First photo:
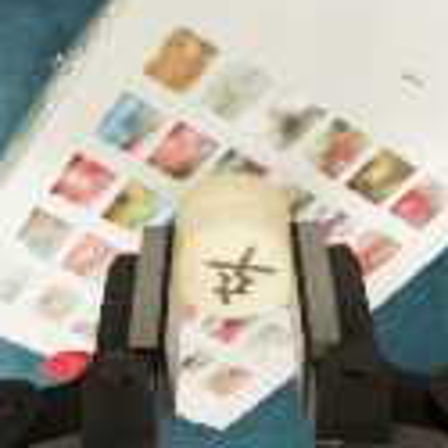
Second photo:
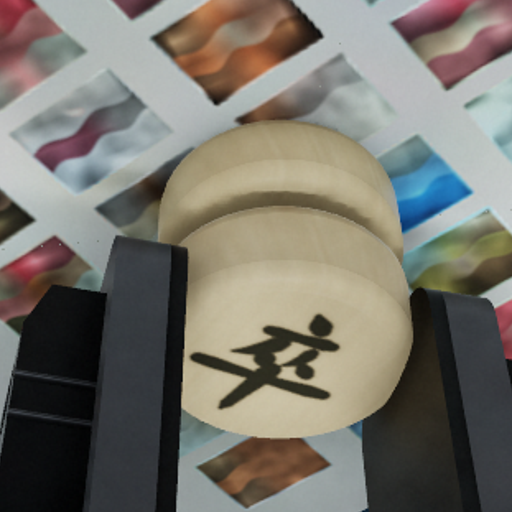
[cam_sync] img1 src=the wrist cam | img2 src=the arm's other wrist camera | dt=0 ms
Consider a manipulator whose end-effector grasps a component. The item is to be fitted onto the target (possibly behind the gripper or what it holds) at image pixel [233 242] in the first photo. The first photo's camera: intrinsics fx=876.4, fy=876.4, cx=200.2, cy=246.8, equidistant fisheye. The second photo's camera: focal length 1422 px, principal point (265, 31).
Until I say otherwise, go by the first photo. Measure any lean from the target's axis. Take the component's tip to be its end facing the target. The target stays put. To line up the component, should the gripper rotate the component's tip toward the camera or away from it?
Rotate the tip 5° toward the camera.
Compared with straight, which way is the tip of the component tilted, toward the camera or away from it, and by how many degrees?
Away from the camera, 5°
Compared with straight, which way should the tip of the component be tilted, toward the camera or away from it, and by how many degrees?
Toward the camera, 5°
